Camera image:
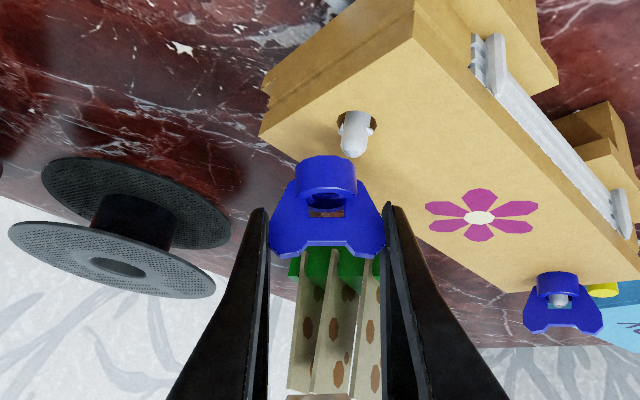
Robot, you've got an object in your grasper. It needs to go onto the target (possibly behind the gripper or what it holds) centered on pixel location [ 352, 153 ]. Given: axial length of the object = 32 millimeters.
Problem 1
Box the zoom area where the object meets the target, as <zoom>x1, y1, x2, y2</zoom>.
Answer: <zoom>280, 120, 400, 240</zoom>
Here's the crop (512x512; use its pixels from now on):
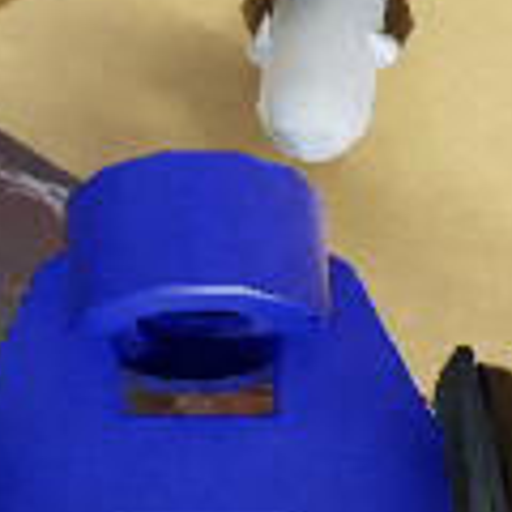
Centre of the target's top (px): (308, 144)
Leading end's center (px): (193, 209)
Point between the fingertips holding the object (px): (198, 409)
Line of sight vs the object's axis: 62°
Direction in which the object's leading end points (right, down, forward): [-0.01, -0.92, 0.40]
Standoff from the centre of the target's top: 5.6 mm
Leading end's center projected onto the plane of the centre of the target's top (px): (204, 153)
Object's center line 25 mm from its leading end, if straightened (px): (141, 483)
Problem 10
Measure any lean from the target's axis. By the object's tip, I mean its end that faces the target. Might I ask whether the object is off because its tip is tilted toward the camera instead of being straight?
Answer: Yes
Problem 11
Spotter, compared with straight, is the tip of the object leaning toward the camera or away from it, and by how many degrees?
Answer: Toward the camera, 4°
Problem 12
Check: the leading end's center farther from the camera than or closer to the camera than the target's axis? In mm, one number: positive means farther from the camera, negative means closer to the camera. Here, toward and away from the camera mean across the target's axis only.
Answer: 3.8
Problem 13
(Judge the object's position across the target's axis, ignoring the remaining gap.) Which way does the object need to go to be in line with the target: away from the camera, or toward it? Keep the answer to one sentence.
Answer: It needs to go toward the camera.
